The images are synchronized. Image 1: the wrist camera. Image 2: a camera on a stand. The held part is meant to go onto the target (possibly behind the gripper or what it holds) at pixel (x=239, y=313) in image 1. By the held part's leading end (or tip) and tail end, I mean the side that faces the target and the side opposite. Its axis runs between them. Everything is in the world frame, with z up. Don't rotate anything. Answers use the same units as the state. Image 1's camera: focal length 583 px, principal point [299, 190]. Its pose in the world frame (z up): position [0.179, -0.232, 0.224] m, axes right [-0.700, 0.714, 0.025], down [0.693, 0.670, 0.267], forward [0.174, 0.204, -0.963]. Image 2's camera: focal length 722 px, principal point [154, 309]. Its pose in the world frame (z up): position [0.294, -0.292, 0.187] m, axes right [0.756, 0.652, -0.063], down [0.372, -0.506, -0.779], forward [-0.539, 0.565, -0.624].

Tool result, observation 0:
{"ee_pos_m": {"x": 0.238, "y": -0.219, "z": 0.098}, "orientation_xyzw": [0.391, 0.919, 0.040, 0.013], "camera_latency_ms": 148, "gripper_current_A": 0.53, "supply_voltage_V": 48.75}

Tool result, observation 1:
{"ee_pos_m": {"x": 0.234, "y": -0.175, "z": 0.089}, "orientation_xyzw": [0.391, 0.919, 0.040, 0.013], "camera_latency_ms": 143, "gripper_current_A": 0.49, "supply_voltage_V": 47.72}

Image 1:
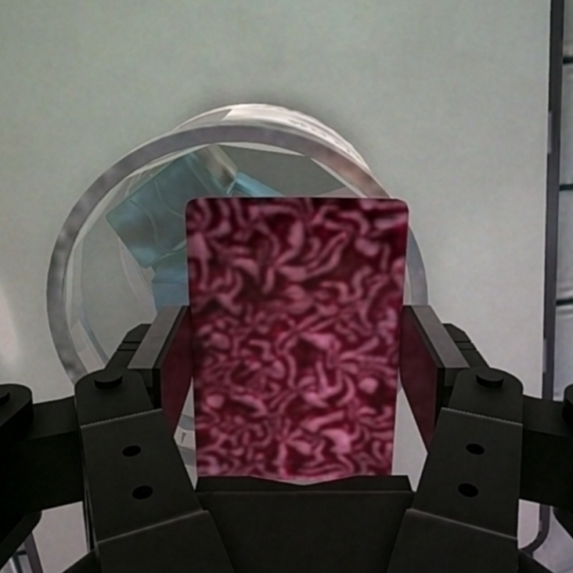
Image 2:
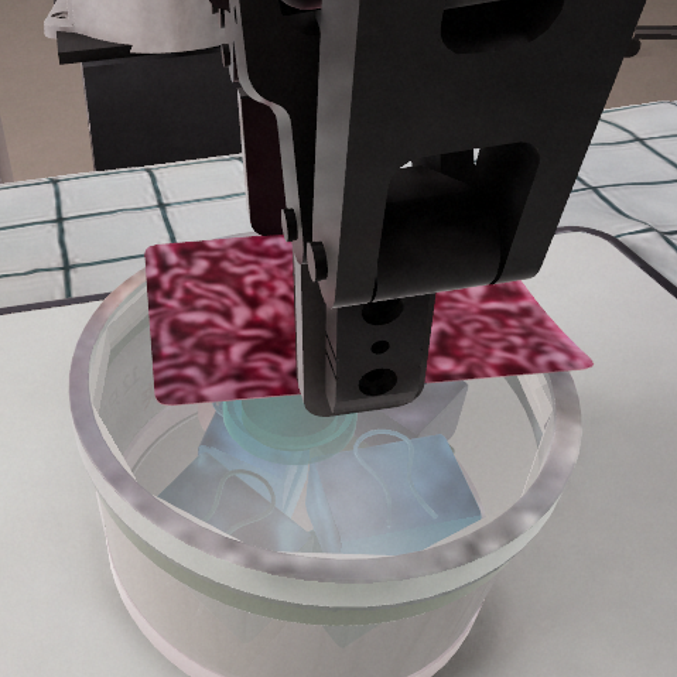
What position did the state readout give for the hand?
{"x": 0.234, "y": -0.175, "z": 0.089}

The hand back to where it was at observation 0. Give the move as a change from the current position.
{"x": 0.004, "y": -0.044, "z": 0.009}

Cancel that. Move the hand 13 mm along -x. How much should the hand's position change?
{"x": -0.013, "y": 0.000, "z": 0.000}
